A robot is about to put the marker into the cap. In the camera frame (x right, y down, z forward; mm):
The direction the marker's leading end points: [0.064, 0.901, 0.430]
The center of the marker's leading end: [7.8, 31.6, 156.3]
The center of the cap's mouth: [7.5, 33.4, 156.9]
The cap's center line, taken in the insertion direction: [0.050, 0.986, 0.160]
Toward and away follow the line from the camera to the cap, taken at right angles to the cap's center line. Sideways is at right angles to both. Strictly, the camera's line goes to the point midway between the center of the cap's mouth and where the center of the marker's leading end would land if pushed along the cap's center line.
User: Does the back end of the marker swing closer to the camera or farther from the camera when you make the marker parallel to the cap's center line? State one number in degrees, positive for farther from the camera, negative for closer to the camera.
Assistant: 16.3
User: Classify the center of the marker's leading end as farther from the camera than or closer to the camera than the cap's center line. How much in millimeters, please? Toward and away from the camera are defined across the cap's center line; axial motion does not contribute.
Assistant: 0 mm
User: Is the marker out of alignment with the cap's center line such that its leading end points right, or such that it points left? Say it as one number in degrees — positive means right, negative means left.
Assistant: 0.4
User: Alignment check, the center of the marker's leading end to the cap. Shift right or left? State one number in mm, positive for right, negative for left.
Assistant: 0
